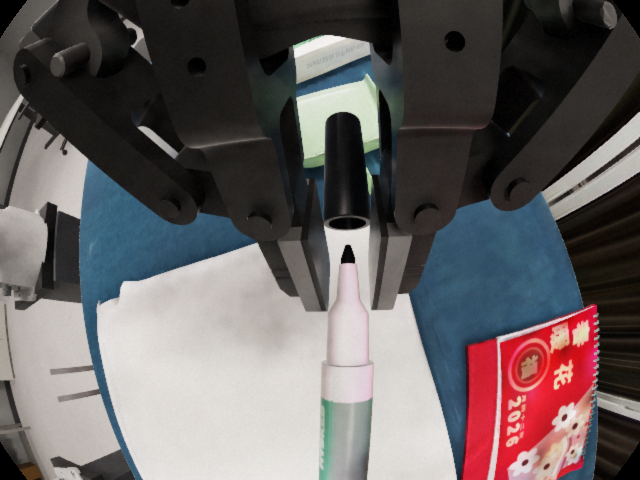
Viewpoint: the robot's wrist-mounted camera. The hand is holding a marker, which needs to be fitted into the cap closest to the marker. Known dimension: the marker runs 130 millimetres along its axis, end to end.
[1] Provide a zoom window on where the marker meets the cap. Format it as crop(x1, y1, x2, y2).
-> crop(270, 170, 450, 350)
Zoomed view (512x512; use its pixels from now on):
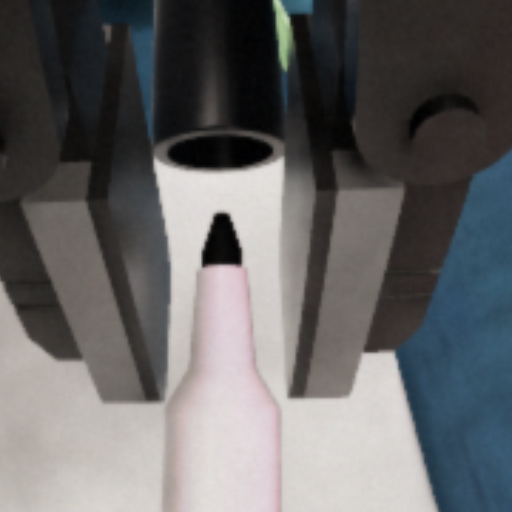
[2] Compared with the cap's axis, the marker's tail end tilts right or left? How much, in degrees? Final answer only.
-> Left, 1 degree
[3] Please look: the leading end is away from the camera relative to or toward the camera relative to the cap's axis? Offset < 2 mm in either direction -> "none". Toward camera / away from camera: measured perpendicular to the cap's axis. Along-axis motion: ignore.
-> Toward
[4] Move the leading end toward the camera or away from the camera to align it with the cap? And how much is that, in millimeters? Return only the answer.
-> Away, 6.2 mm
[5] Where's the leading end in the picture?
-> x=221, y=213
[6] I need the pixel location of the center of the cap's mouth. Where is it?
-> x=219, y=153
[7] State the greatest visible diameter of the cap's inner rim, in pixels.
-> 107 px
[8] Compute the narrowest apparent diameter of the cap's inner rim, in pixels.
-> 34 px
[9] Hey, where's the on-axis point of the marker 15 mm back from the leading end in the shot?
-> x=222, y=358
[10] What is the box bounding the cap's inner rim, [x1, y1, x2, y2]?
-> [166, 134, 273, 169]
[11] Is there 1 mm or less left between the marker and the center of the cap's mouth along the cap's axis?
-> No
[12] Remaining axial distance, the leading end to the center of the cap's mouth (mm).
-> 8.8 mm
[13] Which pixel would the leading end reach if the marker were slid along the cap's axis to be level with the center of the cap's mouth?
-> x=219, y=134
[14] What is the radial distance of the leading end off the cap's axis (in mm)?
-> 6.2 mm
